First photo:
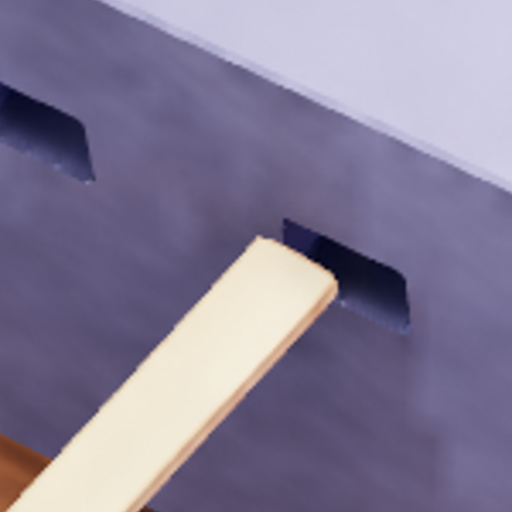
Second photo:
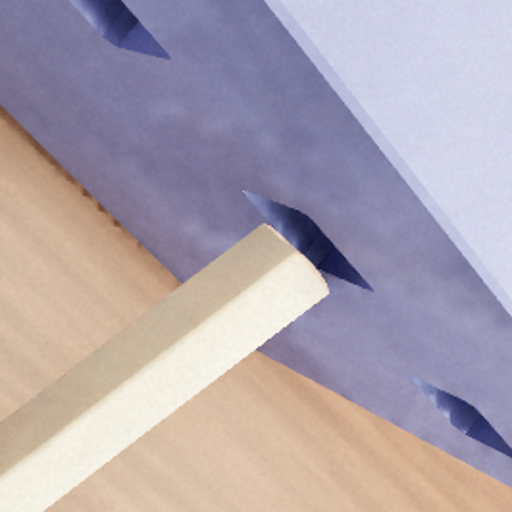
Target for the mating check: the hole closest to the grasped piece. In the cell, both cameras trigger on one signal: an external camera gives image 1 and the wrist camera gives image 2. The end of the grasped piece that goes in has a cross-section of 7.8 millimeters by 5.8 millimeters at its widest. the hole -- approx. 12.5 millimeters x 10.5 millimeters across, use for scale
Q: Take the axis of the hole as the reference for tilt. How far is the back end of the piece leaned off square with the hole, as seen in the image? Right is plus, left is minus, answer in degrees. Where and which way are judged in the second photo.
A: -13°

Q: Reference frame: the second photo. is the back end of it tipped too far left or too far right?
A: left

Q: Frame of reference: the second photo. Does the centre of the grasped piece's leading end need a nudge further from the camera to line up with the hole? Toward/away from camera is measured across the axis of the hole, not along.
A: yes

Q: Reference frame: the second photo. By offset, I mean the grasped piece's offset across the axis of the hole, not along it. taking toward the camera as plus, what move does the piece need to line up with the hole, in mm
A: -4.6 mm

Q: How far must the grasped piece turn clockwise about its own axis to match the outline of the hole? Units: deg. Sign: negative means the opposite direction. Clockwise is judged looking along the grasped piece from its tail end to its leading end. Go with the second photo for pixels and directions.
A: -15
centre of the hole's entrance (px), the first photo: (346, 277)
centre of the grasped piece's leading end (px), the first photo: (304, 259)
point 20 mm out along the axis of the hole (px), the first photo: (223, 452)
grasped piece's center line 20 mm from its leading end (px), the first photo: (151, 431)
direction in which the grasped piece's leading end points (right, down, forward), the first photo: [0.66, -0.73, 0.20]
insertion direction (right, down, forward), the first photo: [0.54, -0.75, 0.39]
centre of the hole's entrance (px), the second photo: (307, 240)
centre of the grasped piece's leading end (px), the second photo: (304, 252)
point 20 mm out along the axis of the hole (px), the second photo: (176, 406)
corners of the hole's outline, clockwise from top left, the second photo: (238, 188), (306, 213), (376, 293), (308, 264)
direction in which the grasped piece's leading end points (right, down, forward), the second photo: [0.79, -0.62, 0.06]
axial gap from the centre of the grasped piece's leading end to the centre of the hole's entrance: 0.21 cm
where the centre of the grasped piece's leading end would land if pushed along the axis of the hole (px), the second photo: (318, 234)
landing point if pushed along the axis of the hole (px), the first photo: (317, 241)

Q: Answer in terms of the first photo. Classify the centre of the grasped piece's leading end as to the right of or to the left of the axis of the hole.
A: left

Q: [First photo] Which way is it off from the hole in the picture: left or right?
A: Left
